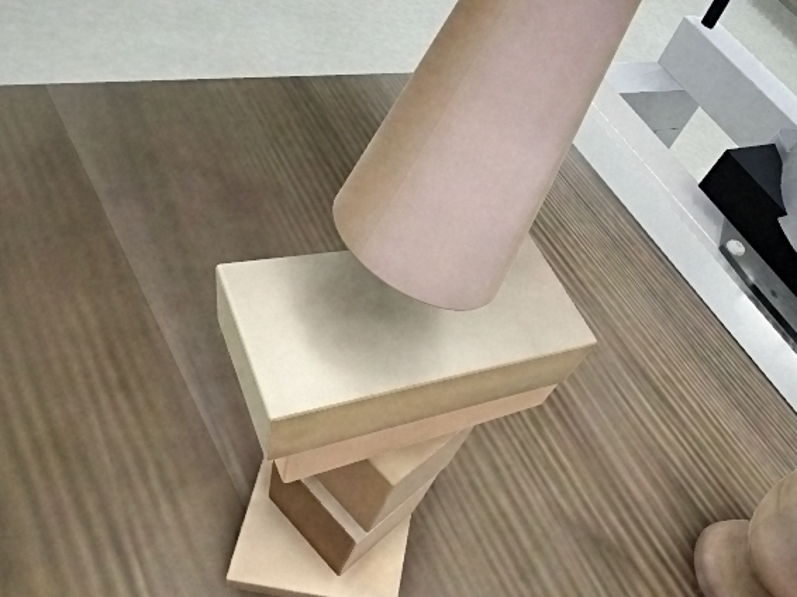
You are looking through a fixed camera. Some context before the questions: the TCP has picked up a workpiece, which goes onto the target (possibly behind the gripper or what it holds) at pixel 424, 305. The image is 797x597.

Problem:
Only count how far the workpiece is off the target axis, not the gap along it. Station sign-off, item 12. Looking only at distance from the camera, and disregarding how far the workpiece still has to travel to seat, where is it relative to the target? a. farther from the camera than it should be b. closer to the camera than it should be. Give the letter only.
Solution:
b
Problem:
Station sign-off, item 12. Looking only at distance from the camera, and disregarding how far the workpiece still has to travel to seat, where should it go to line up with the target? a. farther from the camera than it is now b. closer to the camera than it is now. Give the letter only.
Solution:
a
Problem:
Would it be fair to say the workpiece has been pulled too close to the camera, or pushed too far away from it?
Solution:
pulled
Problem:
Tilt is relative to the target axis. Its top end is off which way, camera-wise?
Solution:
Away from the camera.
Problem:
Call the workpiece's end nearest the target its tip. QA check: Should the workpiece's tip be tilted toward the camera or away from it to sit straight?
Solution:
The tip should be tilted 12° away from the camera.
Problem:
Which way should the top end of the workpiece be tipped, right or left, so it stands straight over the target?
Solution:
It should be tipped left.
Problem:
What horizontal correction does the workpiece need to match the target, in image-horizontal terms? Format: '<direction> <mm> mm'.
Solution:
right 3.8 mm
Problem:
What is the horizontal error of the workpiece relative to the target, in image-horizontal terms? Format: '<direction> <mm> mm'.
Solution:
left 3.8 mm
